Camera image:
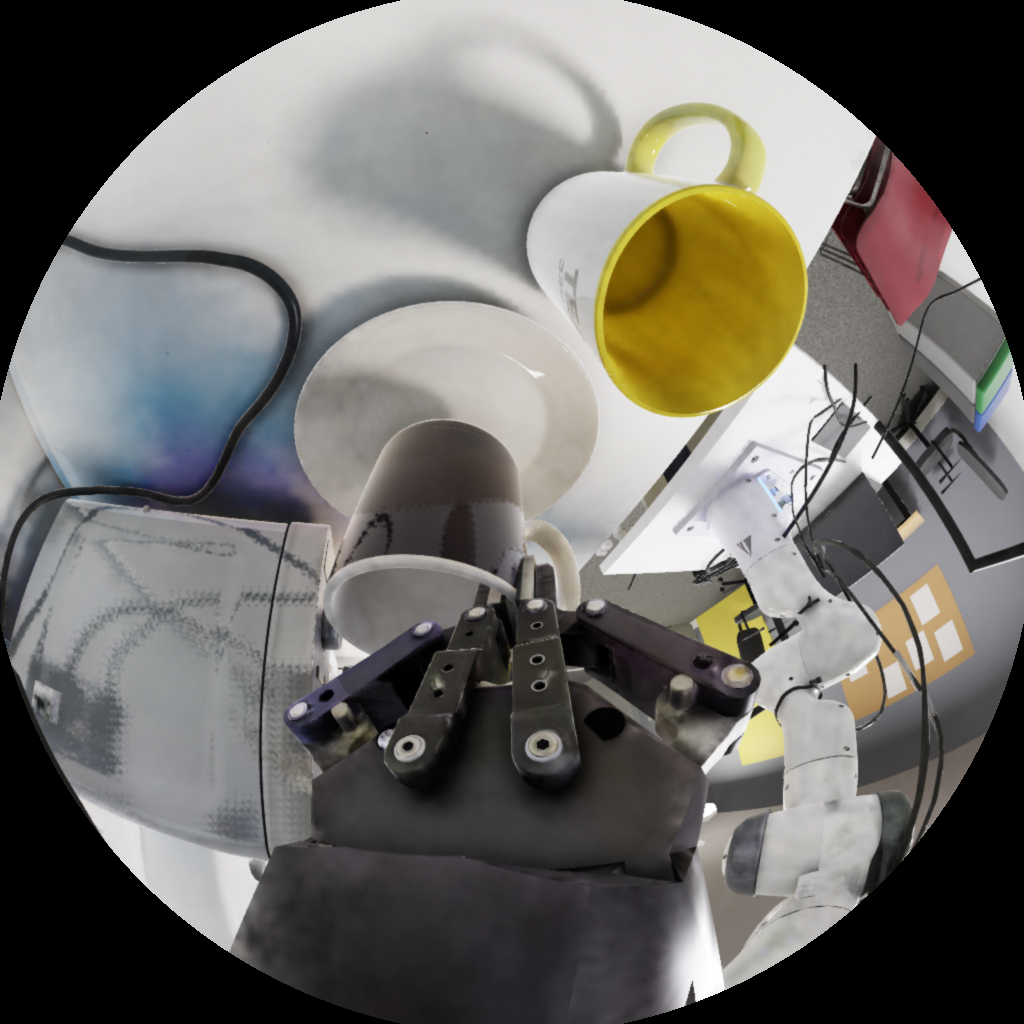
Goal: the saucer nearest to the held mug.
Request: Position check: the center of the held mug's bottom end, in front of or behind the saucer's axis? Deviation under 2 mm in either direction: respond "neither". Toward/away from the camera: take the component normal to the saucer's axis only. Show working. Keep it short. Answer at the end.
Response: Leading end at (447, 480), saucer at (448, 454)
Gap along the axis ≈ 11.9 mm
Pushed straight in, it lands at (446, 466)
Its miss has a component of 12.4 px away from the viewer
Scale that way ≈ 1.18 px/mm
Offset = 12.4 / 1.18 = 10.5 mm
=> behind

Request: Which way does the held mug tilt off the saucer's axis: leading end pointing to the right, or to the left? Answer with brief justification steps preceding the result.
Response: Leading end at (447, 480)
50 mm back along its center line: (437, 540)
If it were straight, that would be at (452, 550)
The difference has a component of 13.5 px to the left
At about 1.96 px/mm, that's 13.5 / 1.96 = 6.9 mm
Its rear end leans asin(6.9 / 50) = 8° that way, so its leading end points to the right
=> right

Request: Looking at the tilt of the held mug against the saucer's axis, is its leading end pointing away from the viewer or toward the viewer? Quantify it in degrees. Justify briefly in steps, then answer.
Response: If it were straight, the held mug would be seen about 46° from end-on
It's seen about 37° from end-on
Its rear end leans 46 - 37 = 9° toward the viewer, so its leading end points away from the viewer
=> away, 9°

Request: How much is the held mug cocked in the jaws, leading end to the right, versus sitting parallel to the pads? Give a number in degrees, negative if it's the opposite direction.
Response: -1

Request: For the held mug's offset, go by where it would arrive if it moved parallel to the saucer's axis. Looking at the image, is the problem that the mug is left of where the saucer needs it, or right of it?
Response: It's left of it.
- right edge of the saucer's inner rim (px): (592, 449)
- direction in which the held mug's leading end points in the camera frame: [-0.03, -0.66, 0.75]
